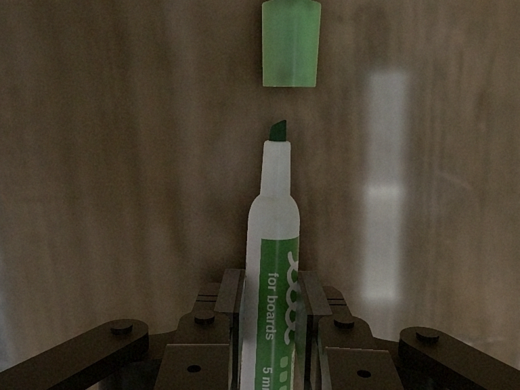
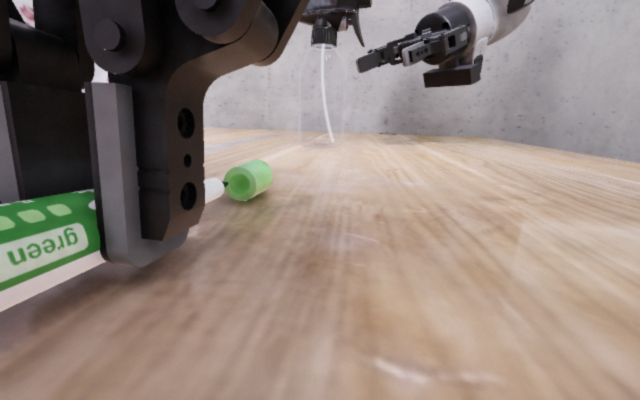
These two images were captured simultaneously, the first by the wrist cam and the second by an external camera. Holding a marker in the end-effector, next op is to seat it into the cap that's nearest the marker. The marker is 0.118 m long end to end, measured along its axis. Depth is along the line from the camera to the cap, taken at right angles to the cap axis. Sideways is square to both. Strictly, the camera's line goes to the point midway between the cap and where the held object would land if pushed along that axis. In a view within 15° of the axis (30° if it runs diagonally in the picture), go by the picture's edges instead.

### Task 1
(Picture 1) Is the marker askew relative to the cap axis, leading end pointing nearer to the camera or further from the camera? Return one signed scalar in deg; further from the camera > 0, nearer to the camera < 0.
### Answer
3
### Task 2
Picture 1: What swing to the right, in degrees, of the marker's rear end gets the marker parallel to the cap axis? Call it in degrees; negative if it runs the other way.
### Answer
1
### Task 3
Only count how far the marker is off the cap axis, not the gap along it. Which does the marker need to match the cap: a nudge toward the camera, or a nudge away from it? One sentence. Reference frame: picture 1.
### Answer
It needs a nudge away from the camera.
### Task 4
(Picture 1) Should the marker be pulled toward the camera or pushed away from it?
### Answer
pushed
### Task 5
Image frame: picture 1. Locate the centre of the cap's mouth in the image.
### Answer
[289, 86]
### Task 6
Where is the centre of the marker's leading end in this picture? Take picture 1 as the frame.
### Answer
[281, 119]
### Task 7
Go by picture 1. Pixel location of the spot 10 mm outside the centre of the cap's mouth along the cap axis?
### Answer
[288, 120]
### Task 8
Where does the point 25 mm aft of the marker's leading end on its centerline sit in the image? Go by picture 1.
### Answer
[277, 201]
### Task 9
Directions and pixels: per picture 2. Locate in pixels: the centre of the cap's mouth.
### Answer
[239, 184]
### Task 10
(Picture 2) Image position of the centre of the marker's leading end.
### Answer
[225, 184]
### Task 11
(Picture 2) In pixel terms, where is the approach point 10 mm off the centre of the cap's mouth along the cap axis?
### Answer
[230, 188]
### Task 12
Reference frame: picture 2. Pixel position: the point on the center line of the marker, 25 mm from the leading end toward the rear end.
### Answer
[191, 195]
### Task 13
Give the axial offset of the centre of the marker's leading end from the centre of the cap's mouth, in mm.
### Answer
9.6
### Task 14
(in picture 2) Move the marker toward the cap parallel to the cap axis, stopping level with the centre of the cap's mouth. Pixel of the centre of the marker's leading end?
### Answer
[234, 180]
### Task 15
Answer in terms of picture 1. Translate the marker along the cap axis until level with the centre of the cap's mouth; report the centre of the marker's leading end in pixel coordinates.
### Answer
[282, 86]
